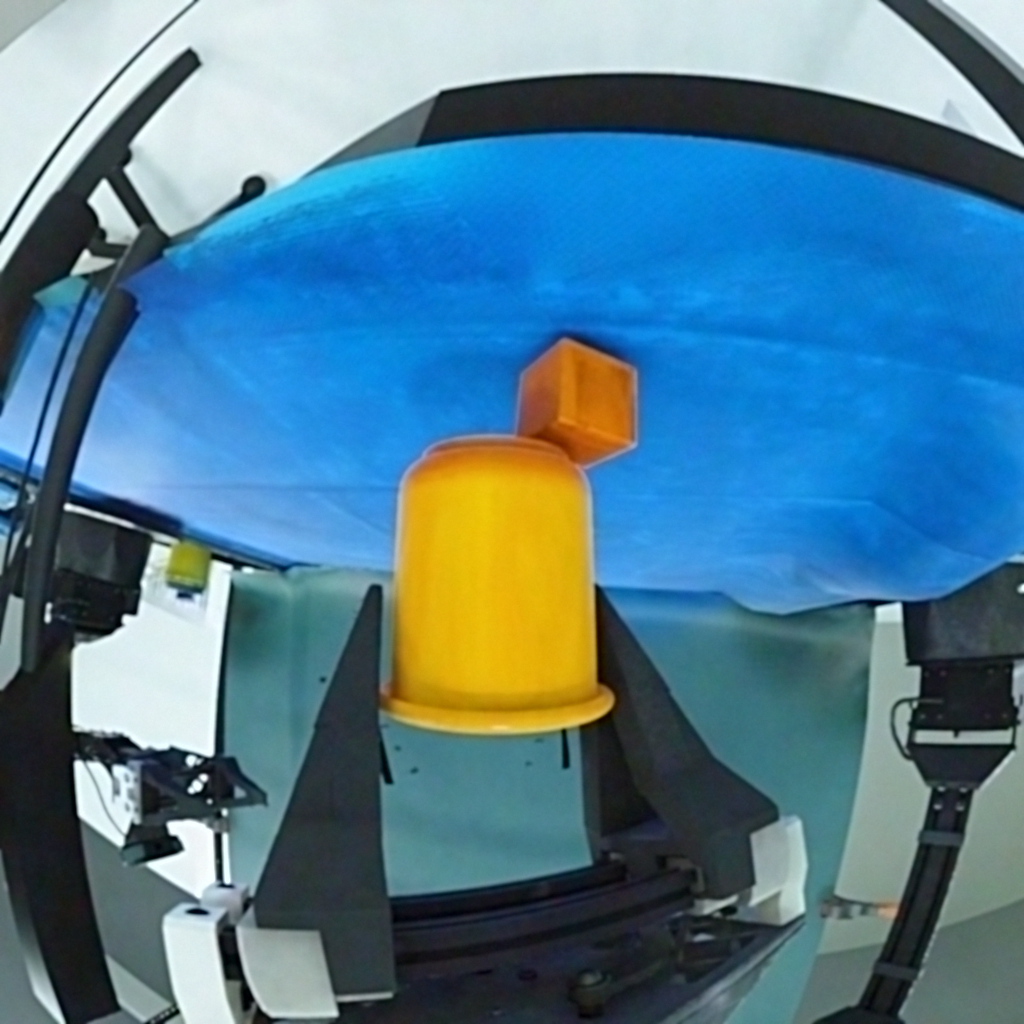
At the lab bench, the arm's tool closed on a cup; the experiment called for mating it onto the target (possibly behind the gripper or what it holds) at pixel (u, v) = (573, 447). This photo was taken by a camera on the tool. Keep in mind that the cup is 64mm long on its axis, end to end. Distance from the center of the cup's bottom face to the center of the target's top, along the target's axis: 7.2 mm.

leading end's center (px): (495, 458)
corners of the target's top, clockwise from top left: (511, 448), (558, 419), (638, 446), (585, 469)
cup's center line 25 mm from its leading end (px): (494, 553)
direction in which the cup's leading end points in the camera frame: [0.01, -0.98, 0.17]
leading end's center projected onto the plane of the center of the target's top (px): (498, 433)
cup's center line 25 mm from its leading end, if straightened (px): (485, 551)
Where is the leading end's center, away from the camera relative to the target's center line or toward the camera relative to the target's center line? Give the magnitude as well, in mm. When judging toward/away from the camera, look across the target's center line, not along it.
5.0 mm toward
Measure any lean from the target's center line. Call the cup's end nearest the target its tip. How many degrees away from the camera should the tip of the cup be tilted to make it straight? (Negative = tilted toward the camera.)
5°
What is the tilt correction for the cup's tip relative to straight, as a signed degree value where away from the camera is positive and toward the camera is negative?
+5°
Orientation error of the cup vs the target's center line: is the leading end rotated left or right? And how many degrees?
5° left
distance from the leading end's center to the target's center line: 21.4 mm
